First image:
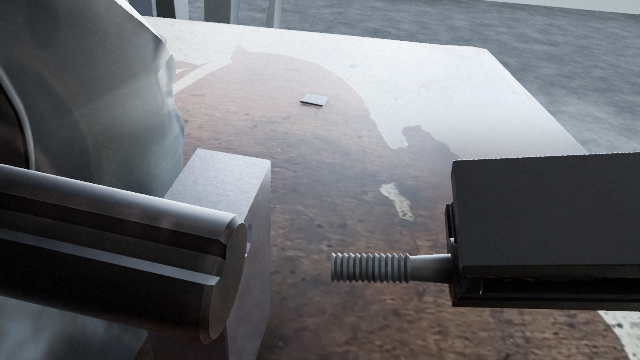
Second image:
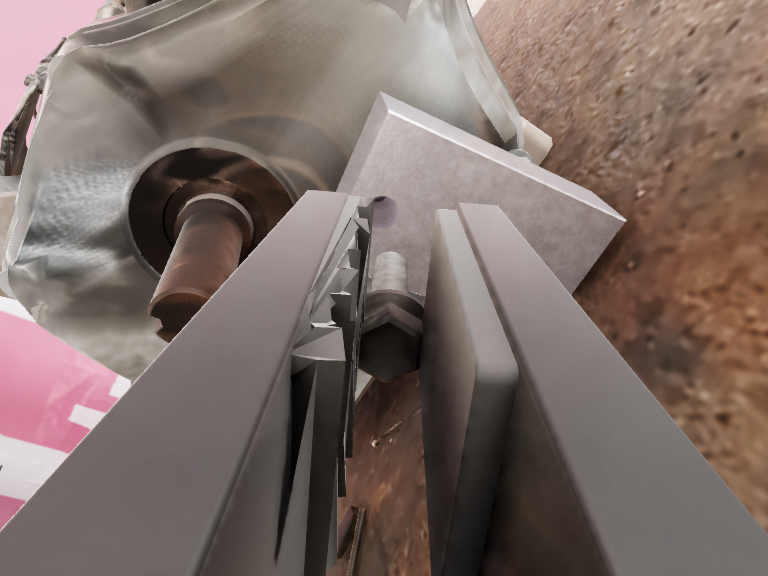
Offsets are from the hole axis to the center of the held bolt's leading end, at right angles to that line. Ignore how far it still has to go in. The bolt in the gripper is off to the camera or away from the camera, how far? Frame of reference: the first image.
To the camera, 1.2 mm.
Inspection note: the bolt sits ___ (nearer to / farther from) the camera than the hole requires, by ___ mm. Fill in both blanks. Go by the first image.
Nearer to, 1.2 mm
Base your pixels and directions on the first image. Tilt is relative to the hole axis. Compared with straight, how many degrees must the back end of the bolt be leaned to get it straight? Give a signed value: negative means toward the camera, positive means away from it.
+4°
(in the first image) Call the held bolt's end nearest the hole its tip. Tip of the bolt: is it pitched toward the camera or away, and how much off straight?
Away, 4°
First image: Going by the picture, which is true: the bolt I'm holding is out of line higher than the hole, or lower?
lower
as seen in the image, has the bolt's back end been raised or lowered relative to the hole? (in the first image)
it's been raised.
